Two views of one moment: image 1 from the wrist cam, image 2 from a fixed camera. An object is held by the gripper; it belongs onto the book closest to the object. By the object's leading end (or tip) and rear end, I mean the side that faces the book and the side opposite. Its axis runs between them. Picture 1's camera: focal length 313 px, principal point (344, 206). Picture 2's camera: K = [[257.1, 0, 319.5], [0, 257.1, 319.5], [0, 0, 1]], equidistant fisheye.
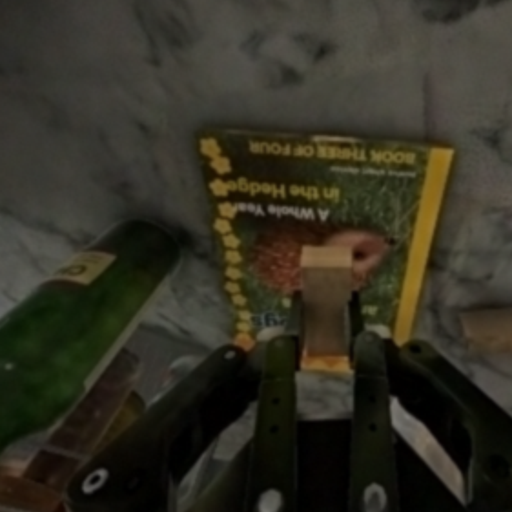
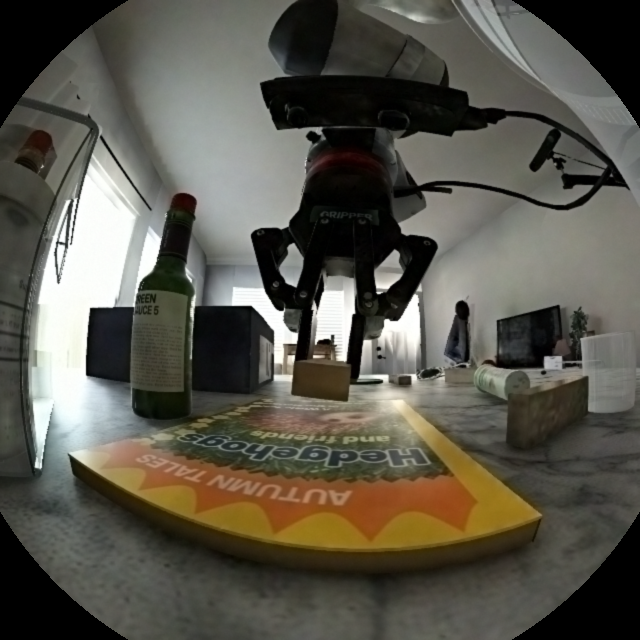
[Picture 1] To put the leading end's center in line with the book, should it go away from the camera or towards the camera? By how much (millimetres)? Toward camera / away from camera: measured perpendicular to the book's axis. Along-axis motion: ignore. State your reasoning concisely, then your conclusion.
Picture 1: leading end at (327, 295), book at (321, 283)
Picture 2: leading end at (327, 388), book at (313, 426)
Let g be the gap along the axis, d the offset away from picture 1's camera, and s the offset to the right in picture 1
s ≈ 5.0 mm
In picture 1 it looks 6.0 mm out along the axis: 0.71 g + 0.7 d - 0.01 s = 6.0
In picture 2 it looks 22.2 mm out along the axis: 0.97 g - 0.24 d - 0.07 s = 22.2
Solving: g = 20.3 mm, d = -11.9 mm
Answer: 11.9 mm away
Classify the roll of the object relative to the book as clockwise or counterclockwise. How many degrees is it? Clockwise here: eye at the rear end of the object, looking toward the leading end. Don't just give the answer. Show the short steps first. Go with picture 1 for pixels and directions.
Across its leading end, its midline runs from (305, 295) to (349, 294)
Matched to the book, that would run from (305, 294) to (349, 295)
So it's rolled about 2° counterclockwise
Answer: 2° counterclockwise
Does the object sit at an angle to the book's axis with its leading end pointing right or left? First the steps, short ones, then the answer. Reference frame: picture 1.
Leading end at (327, 295)
10 mm back along its center line: (327, 309)
If it were straight, that would be at (325, 308)
The difference has a component of 1.9 px right
At about 1.81 px/mm, that's 1.9 / 1.81 = 1.0 mm
Its rear end leans asin(1.0 / 10) = 6° that way, so its leading end points left
Answer: left
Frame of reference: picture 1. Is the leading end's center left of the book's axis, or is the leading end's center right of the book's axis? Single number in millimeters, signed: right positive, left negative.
+5.0
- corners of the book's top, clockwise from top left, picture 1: (194, 130), (456, 149), (399, 377), (240, 362)
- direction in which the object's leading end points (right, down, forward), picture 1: [-0.04, -0.54, 0.84]
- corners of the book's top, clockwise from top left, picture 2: (67, 453), (263, 397), (403, 399), (543, 515)
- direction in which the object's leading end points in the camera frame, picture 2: [-0.10, 0.99, -0.12]
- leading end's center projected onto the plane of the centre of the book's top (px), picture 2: (327, 422)
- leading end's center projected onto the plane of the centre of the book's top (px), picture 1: (331, 270)
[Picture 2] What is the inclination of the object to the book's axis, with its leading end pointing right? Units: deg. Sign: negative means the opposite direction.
-6
